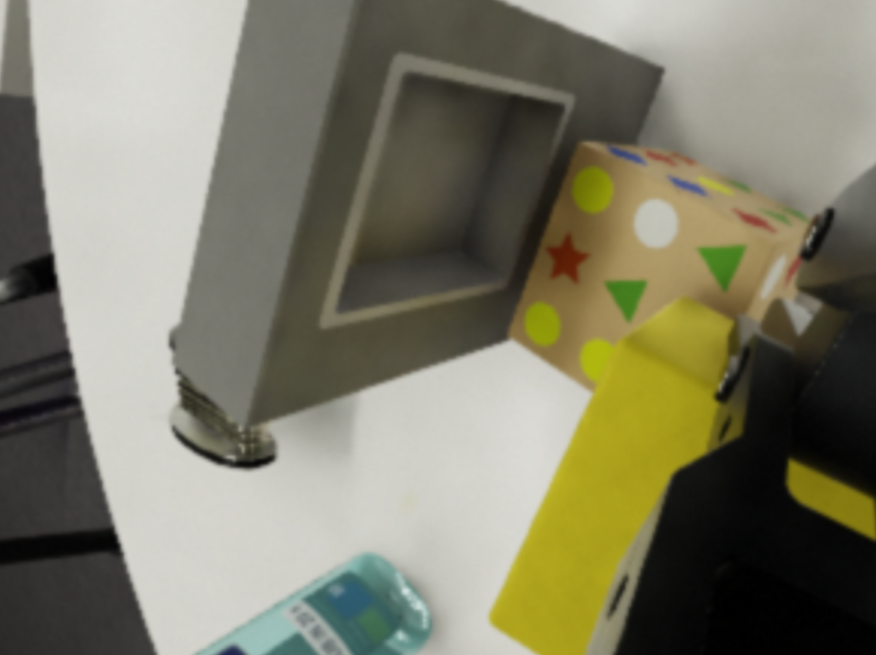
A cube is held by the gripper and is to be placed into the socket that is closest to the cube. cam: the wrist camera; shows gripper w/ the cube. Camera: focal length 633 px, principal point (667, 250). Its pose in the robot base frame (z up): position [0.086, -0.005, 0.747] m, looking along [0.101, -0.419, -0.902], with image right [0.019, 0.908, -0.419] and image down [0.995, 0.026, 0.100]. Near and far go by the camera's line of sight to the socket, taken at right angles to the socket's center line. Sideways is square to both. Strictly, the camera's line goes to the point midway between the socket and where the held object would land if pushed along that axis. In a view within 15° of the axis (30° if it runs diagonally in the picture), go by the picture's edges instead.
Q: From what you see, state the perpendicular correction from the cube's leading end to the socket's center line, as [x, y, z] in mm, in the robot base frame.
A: [-18.0, 8.7, -13.4]
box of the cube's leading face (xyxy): [481, 293, 681, 625]
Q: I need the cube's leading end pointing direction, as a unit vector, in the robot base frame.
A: [-0.44, -0.88, 0.19]
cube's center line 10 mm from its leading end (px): (648, 455)
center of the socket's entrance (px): (463, 197)
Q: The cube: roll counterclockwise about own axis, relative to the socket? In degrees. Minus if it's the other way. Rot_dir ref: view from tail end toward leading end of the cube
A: -7.7
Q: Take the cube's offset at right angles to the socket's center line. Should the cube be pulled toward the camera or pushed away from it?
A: pushed
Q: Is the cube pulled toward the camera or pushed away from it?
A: pulled
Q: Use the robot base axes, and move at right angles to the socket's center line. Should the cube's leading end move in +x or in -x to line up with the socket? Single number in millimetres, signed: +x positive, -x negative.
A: -18.0
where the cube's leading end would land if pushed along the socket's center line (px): (391, 283)
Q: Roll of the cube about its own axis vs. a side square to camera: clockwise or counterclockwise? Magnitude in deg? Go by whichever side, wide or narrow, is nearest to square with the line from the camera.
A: counterclockwise, 24.7°
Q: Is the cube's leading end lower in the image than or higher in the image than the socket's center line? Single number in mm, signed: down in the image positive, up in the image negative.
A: 23.9
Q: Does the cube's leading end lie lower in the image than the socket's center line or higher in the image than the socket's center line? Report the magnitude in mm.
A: lower, 23.9 mm
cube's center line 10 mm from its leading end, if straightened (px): (644, 459)
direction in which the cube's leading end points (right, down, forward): [-0.88, -0.44, 0.16]
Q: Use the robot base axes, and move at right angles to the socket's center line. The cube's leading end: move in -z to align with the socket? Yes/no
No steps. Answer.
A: yes
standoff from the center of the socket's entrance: 56.1 mm
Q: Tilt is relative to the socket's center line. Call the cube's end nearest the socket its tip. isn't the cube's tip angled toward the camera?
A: yes
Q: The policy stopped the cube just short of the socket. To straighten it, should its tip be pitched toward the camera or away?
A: Its tip should be pitched away from the camera.
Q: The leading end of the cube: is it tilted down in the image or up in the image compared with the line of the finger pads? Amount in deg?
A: up, 0.1°
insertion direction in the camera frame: [-0.83, -0.46, 0.33]
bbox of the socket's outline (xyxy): [333, 69, 566, 315]
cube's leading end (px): (600, 428)
